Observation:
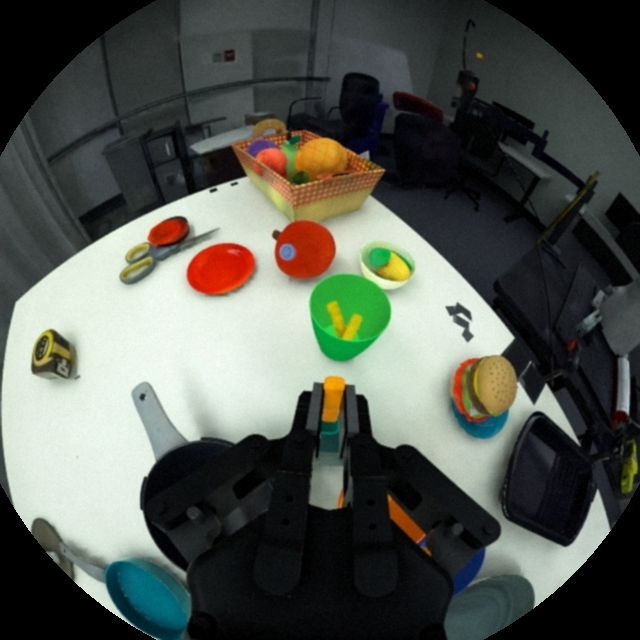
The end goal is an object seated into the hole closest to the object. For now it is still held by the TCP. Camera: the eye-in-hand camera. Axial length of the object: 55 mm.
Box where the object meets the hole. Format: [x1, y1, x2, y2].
[290, 380, 390, 480]
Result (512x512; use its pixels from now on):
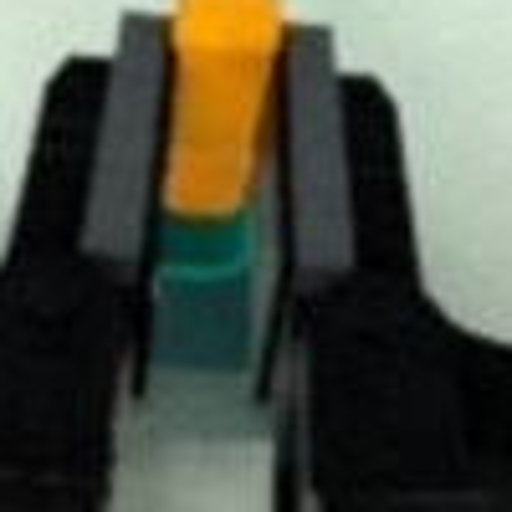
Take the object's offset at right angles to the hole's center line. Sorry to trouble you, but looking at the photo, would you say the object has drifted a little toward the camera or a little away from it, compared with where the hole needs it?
toward
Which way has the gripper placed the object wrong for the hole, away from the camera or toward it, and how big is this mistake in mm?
Toward the camera, 2.8 mm.
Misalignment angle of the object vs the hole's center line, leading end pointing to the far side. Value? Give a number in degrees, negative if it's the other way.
9
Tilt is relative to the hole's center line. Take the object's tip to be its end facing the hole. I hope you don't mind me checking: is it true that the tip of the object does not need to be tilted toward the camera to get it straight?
No
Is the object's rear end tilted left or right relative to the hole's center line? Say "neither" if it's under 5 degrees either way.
neither
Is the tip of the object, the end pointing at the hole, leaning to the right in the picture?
No
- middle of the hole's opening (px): (195, 229)
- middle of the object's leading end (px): (202, 186)
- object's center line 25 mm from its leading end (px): (213, 121)
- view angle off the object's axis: 19 degrees
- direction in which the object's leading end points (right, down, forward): [-0.02, 0.66, 0.75]
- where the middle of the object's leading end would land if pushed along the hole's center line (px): (203, 245)
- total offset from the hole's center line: 0.31 cm
